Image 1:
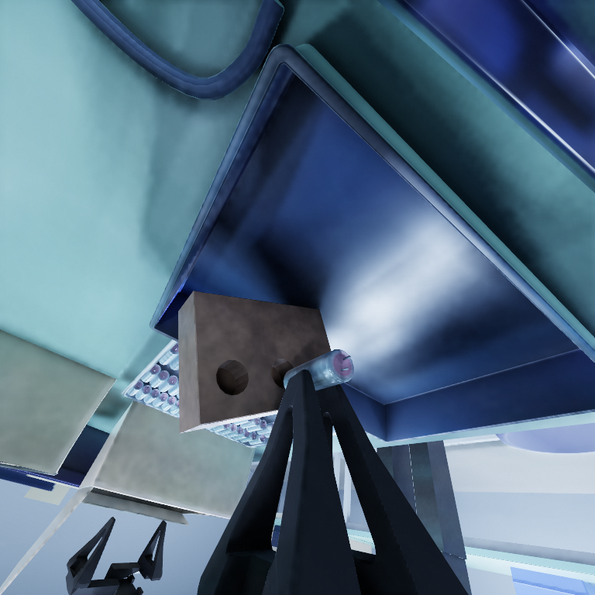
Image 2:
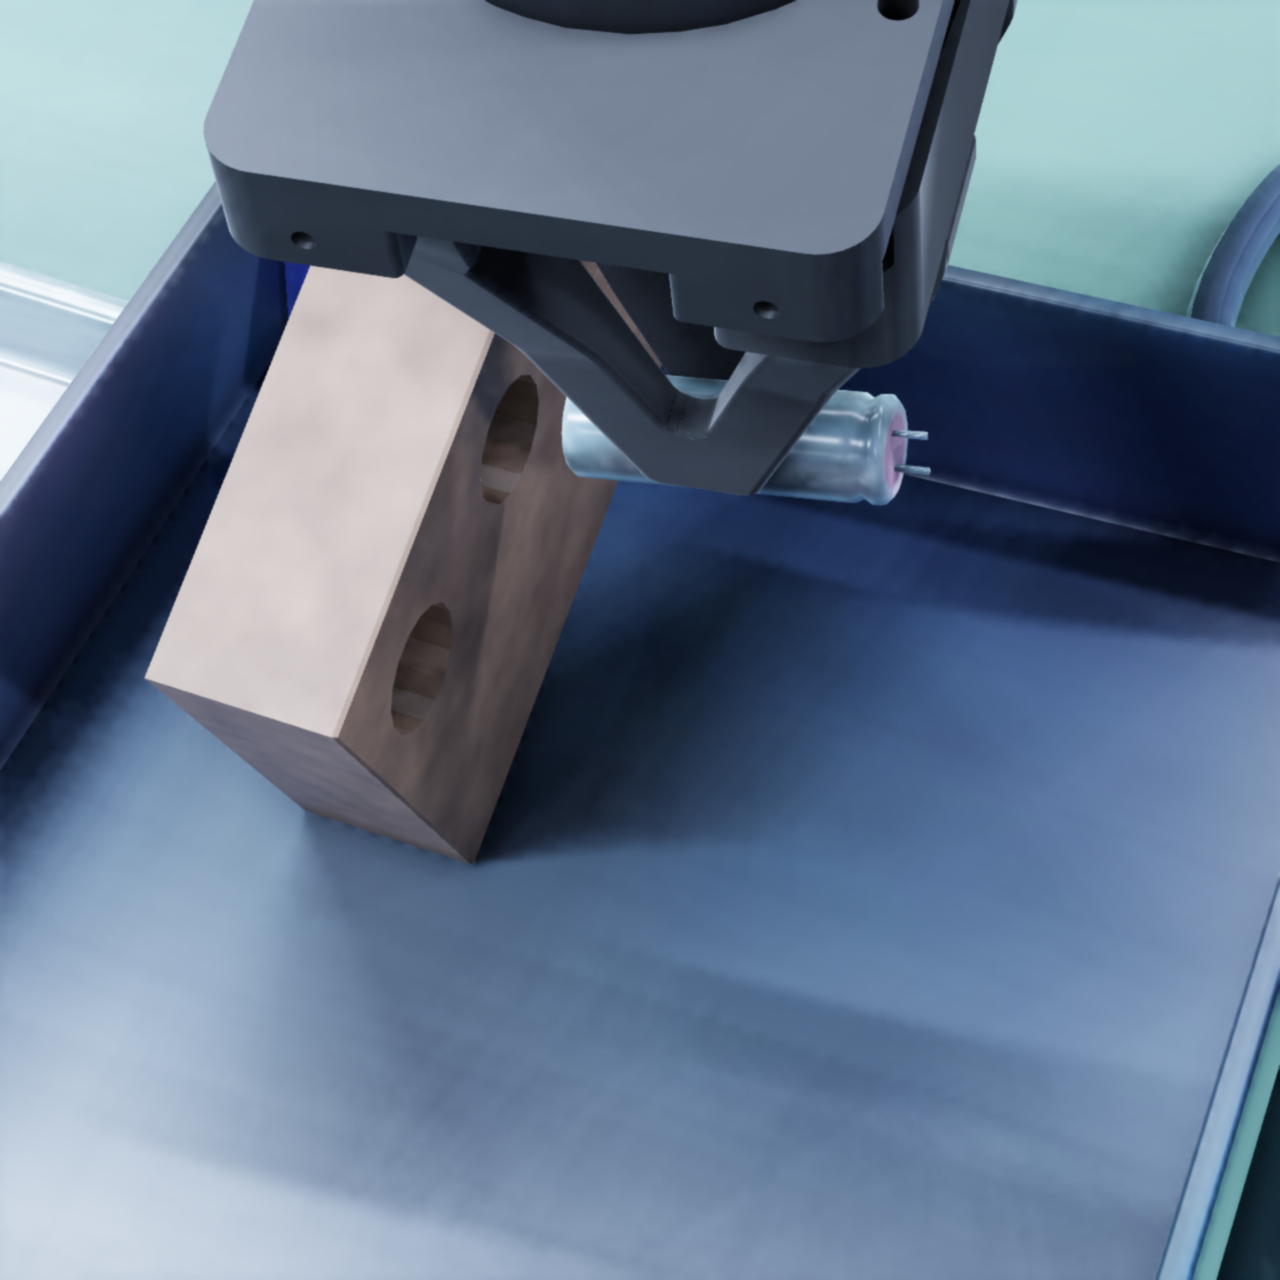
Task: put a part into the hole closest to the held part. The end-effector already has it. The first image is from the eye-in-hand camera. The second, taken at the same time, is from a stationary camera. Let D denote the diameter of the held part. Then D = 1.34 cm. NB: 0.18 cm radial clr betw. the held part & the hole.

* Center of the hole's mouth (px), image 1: [283, 373]
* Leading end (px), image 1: [294, 382]
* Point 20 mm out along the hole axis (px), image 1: [305, 362]
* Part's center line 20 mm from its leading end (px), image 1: [314, 374]
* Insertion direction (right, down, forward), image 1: [-0.62, 0.47, 0.63]
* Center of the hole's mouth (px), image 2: [509, 440]
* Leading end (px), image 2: [578, 422]
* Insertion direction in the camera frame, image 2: [-0.92, -0.27, 0.29]
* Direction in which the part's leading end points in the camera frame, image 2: [-0.95, -0.10, 0.30]
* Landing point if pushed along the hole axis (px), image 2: [502, 400]
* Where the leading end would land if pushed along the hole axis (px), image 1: [282, 387]

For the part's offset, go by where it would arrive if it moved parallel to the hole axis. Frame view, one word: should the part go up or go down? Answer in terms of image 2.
down

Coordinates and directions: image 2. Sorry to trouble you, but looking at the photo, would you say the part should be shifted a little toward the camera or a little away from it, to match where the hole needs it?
away

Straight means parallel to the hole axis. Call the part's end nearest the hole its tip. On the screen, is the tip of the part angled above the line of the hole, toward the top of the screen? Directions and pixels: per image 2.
No

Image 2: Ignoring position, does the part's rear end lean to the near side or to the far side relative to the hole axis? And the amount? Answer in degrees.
0.6 deg to the near side

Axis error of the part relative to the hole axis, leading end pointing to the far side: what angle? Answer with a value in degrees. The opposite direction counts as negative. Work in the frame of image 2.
0.6
